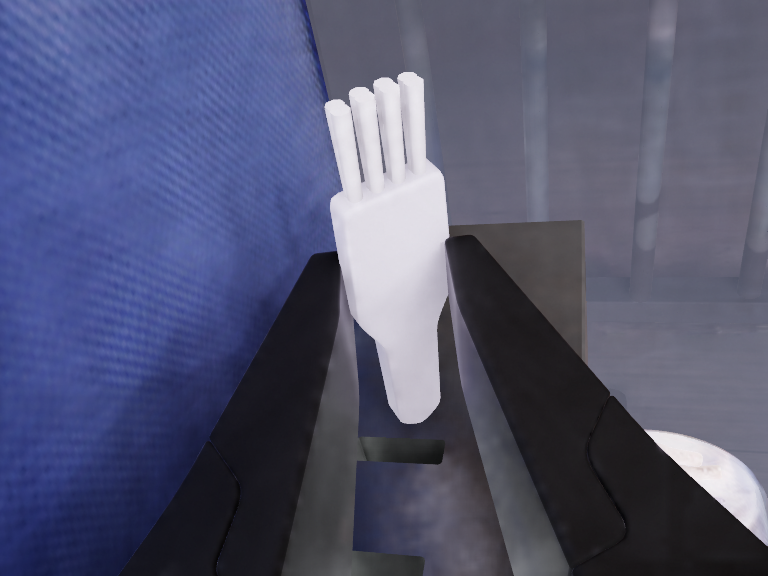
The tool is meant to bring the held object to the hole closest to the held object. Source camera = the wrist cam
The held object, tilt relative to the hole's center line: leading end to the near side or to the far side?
Far side
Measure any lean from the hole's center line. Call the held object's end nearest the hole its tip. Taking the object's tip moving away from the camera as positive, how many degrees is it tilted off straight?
7°
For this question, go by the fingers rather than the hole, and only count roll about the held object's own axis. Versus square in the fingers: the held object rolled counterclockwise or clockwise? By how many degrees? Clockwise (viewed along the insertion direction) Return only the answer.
Counterclockwise, 26°
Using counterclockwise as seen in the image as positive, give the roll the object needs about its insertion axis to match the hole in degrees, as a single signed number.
-40
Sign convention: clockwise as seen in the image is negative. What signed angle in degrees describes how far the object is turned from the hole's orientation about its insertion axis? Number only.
40
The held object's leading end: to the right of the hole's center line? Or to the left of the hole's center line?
Right
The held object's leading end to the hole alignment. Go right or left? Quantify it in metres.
Left, 0.0046 m
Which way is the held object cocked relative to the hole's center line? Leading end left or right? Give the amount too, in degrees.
Left, 4°
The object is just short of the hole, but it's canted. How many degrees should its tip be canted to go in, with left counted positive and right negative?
-4°
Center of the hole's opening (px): (398, 450)
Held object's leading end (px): (416, 414)
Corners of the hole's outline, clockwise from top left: (358, 436), (445, 439), (441, 464), (351, 460)
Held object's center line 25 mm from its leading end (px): (403, 316)
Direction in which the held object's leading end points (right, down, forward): [0.11, 0.70, 0.71]
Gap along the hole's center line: 0.0089 m
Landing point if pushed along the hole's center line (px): (424, 446)
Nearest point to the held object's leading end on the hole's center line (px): (389, 417)
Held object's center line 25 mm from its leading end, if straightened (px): (389, 304)
